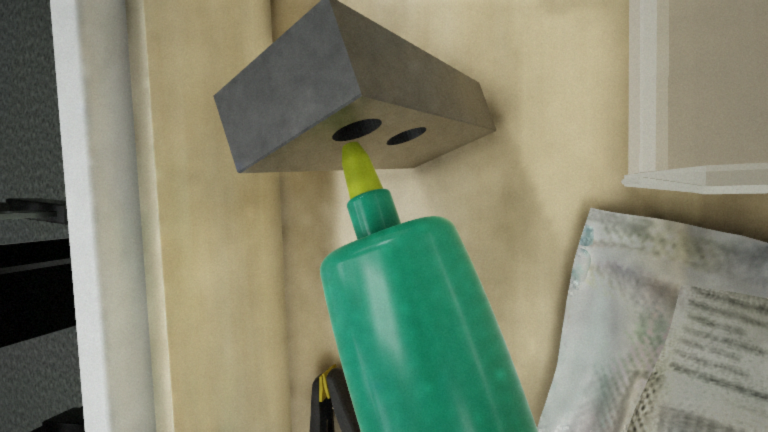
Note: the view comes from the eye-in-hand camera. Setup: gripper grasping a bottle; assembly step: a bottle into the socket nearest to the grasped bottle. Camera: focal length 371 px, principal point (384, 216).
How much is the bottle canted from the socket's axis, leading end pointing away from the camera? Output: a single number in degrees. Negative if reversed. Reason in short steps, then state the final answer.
If it were straight, the bottle would be seen about 74° from end-on
It's seen about 70° from end-on
Its tail end leans 74 - 70 = 4° toward the camera, so its leading end points away from the camera
Answer: 4
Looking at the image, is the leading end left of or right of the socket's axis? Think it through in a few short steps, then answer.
Leading end at (350, 144), socket at (357, 130)
Gap along the axis ≈ 2.0 mm
Pushed straight in, it lands at (348, 138)
Its miss has a component of 11.1 px left
Scale that way ≈ 3.39 px/mm
Offset = 11.1 / 3.39 = 3.3 mm
Answer: Left
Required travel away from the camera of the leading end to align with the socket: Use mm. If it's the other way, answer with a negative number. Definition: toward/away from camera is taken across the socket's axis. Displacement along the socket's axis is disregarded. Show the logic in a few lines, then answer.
Leading end at (350, 144), socket at (357, 130)
Gap along the axis ≈ 2.0 mm
Pushed straight in, it lands at (348, 138)
Its miss has a component of 5.0 px away from the camera
Scale that way ≈ 1.01 px/mm
Offset = 5.0 / 1.01 = 5.0 mm
Answer: -5.0
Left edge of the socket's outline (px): (332, 138)
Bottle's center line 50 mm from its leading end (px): (404, 305)
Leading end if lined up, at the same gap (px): (359, 136)
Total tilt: 4 degrees
